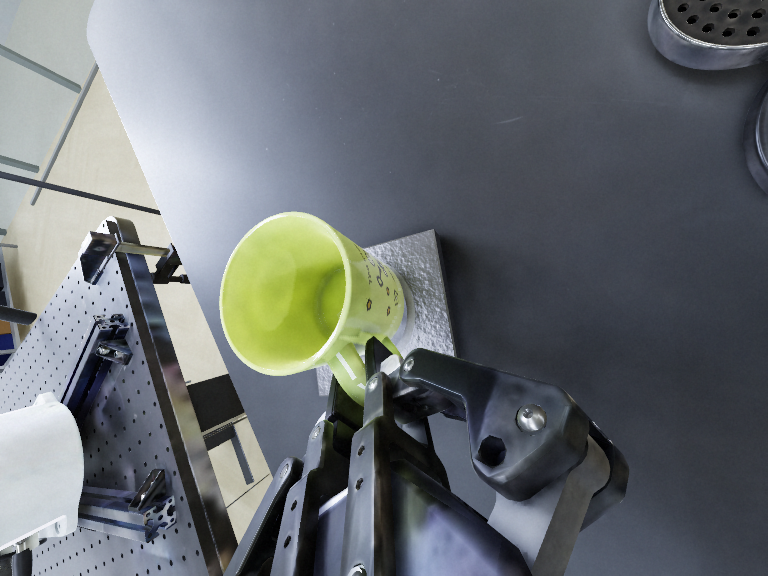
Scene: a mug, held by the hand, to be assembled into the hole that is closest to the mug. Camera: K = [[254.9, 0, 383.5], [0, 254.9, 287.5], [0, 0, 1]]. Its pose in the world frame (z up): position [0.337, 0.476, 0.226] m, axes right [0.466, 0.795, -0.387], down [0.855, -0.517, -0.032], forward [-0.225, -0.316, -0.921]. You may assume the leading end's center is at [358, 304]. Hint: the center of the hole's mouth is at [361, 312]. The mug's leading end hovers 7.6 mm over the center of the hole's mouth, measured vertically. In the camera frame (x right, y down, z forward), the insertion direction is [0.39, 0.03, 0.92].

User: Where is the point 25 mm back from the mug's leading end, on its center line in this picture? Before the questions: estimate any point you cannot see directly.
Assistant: [344, 302]

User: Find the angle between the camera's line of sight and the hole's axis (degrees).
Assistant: 28

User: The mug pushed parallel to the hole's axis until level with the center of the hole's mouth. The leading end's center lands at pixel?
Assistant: [362, 304]

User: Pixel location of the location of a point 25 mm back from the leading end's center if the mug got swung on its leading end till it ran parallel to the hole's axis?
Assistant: [343, 305]

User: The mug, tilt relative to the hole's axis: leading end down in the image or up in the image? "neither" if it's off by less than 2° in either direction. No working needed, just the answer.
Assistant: Down

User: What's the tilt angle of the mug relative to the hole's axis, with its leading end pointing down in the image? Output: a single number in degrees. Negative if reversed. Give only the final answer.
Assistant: 6

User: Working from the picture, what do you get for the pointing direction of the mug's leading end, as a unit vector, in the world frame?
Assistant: [0.07, -0.09, -0.99]

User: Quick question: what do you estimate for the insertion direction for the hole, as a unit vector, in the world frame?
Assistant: [0.00, 0.00, -1.00]

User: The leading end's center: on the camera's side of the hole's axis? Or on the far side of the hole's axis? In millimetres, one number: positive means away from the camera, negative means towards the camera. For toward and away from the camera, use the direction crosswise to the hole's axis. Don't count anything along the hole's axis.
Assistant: -1.4

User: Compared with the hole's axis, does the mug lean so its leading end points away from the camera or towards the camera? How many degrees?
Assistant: 3° away

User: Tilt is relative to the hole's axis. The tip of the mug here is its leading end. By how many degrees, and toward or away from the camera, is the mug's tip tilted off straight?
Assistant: 3 degrees, away from the camera.

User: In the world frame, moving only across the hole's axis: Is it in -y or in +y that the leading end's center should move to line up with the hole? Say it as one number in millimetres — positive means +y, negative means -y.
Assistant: -4.3
